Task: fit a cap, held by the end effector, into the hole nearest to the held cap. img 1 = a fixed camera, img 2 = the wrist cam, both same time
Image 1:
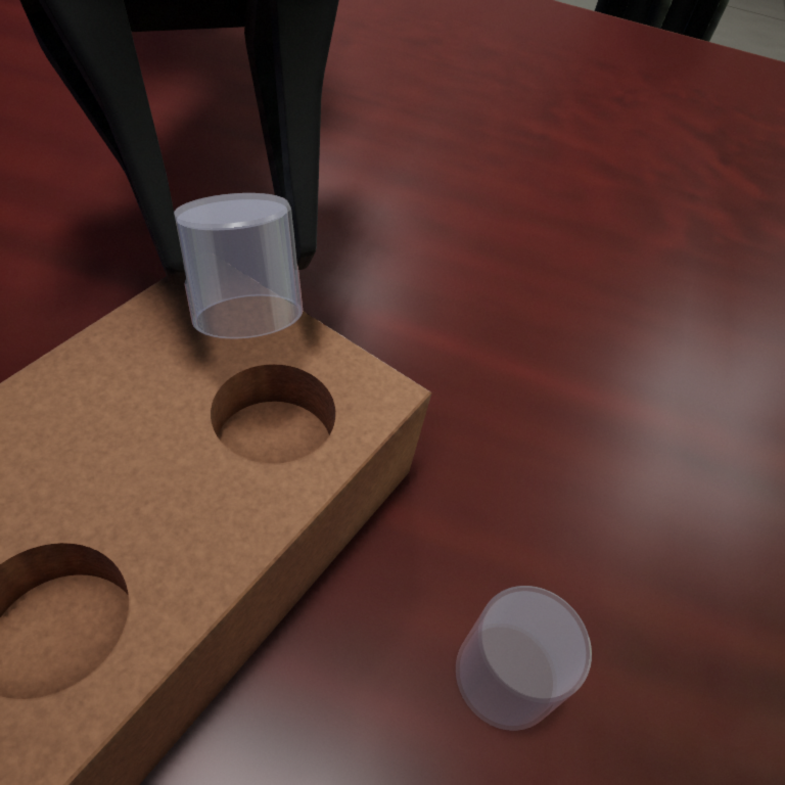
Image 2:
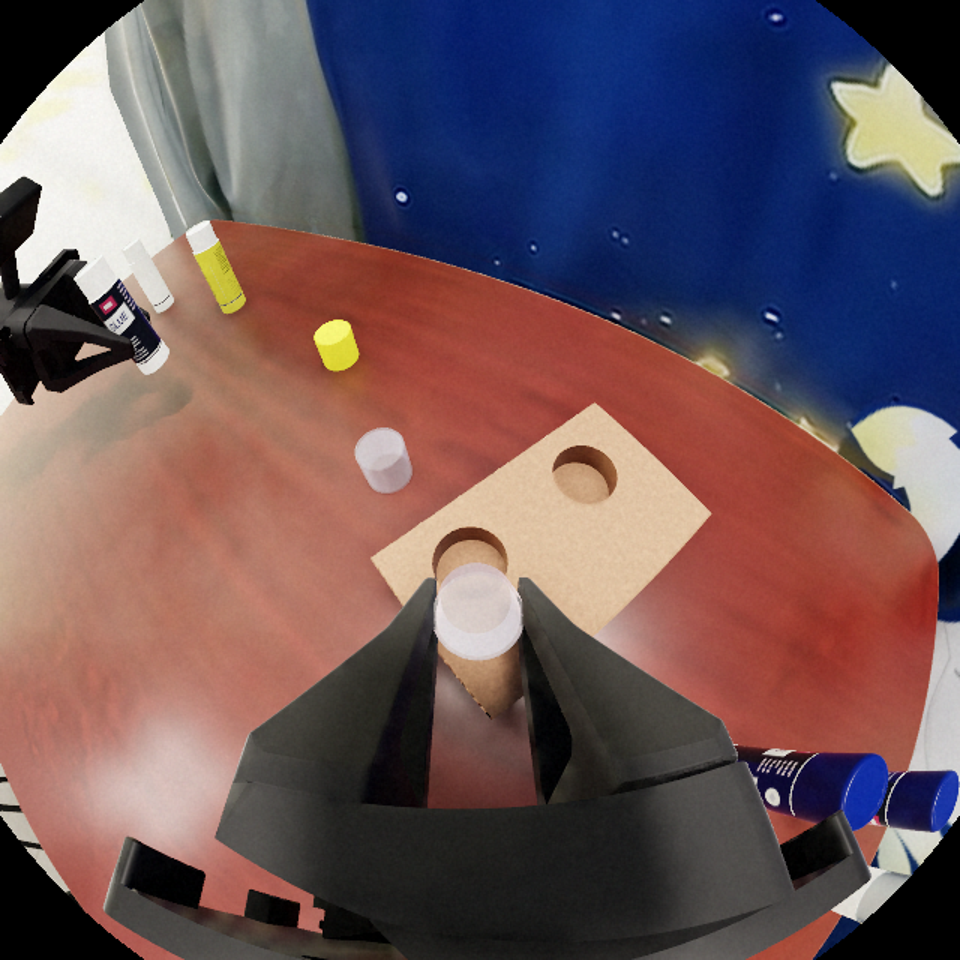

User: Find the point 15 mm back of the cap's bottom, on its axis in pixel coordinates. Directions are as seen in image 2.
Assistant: x=477, y=610
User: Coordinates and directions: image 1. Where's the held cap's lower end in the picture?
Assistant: x=248, y=315
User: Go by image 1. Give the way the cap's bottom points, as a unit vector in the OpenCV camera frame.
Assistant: [0.03, 0.86, 0.50]
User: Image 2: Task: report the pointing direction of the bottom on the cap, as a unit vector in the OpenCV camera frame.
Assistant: [-0.04, 0.10, 0.99]
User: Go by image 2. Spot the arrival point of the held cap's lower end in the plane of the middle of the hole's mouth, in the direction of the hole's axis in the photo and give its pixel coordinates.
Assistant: x=477, y=608
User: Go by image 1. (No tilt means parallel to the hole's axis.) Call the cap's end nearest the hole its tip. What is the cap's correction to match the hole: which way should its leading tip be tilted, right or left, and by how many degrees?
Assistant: Left, 6 degrees
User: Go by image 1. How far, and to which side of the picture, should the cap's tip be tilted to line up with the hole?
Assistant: 6° to the left
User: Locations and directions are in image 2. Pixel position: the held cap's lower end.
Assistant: x=476, y=600
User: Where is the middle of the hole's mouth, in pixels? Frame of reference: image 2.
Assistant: x=469, y=561
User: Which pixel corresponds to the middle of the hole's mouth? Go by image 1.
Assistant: x=274, y=411
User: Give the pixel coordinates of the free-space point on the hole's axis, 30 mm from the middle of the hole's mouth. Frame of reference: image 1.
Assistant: x=274, y=320
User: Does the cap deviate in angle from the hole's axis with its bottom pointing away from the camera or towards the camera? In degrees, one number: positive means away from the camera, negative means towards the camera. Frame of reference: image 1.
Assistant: -22
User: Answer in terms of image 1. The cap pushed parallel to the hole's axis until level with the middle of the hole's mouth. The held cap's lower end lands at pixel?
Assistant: x=249, y=355
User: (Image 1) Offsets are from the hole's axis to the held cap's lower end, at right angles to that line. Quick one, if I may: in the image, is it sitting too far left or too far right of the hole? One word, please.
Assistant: left
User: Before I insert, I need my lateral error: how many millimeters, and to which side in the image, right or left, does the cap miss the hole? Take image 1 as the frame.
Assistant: 5.4 mm, left
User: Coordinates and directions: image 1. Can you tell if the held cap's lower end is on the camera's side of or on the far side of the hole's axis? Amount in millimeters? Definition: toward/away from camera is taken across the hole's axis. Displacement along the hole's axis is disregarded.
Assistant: 17.2 mm to the far side
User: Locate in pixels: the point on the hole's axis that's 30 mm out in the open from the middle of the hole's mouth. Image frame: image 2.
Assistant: x=466, y=532
